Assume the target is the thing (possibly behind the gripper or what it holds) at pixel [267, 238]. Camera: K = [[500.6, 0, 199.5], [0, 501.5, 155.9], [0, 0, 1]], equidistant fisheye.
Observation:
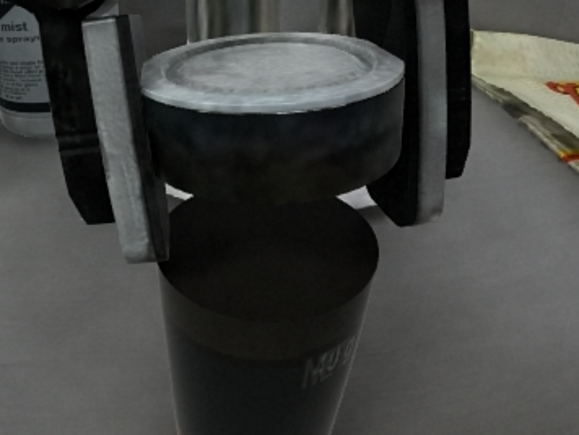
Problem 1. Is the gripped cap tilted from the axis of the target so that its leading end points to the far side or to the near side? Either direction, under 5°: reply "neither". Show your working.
Leading end at x=272, y=139
10 mm back along its center line: x=269, y=78
If it were straight, that would be at x=274, y=79
The difference has a component of 1.1 px to the far side
At about 2.23 px/mm, that's 1.1 / 2.23 = 0.5 mm
Its upper end leans asin(0.5 / 10) = 3° that way, so its leading end points to the near side
So: neither
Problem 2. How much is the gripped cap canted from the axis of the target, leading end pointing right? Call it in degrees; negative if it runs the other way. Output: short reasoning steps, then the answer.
Leading end at x=272, y=139
10 mm back along its center line: x=269, y=78
If it were straight, that would be at x=274, y=79
The difference has a component of 4.8 px left
At about 6.65 px/mm, that's 4.8 / 6.65 = 0.7 mm
Its upper end leans asin(0.7 / 10) = 4° that way, so its leading end points right
So: 4
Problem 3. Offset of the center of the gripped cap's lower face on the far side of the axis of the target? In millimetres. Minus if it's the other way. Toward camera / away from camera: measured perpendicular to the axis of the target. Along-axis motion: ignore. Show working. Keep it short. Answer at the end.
Leading end at x=272, y=139, target at x=267, y=238
Gap along the axis ≈ 19.6 mm
Pushed straight on, it lands at x=267, y=238
Its miss has a component of 0.8 px to the far side
Scale that way ≈ 3.44 px/mm
Offset = 0.8 / 3.44 = 0.2 mm
So: 0.2
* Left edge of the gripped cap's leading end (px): x=149, y=142
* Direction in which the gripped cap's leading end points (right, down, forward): [0.09, 0.90, 0.42]
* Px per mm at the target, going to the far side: 3.4
